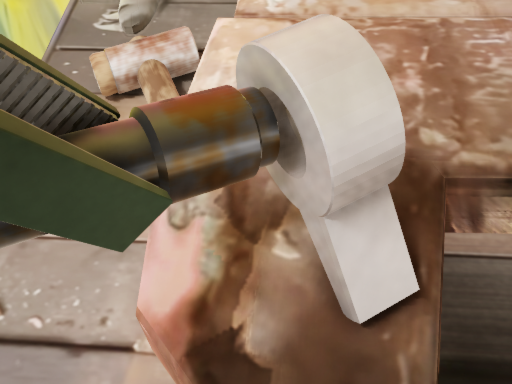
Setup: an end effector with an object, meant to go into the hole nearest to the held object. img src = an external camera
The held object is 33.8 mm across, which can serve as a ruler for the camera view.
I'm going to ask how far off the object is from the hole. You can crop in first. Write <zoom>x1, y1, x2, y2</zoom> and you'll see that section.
<zoom>80, 50, 350, 320</zoom>
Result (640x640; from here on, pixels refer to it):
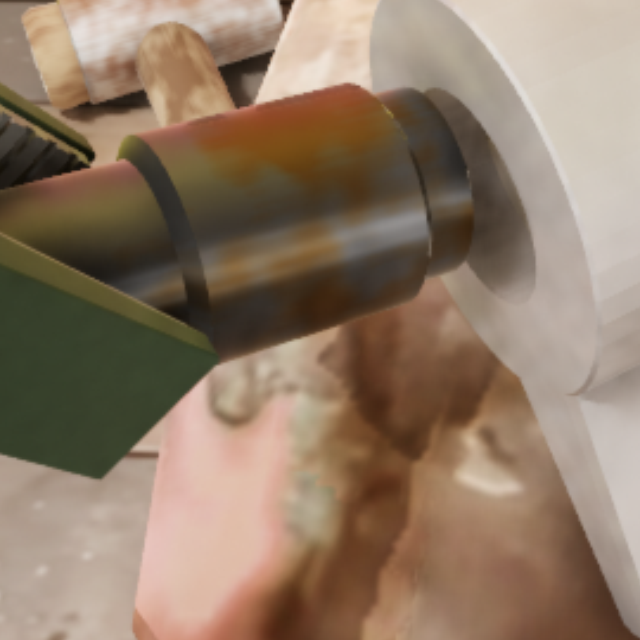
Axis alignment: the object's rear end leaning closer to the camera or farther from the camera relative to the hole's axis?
closer
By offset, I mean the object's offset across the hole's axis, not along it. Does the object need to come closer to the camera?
Yes.
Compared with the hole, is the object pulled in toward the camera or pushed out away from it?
Pushed out
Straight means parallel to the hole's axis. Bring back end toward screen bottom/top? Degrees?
Toward screen bottom, 7°
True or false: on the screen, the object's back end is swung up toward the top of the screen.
True
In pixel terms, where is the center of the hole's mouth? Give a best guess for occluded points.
(473, 198)
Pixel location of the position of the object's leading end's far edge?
(398, 193)
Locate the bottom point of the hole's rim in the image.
(520, 305)
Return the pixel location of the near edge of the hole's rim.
(514, 182)
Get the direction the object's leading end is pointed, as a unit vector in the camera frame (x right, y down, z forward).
[0.86, -0.29, 0.41]
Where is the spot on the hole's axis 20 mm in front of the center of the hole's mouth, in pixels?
(354, 252)
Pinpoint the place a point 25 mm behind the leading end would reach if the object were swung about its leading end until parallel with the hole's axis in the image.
(286, 242)
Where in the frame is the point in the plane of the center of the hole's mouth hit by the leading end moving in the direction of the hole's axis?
(446, 172)
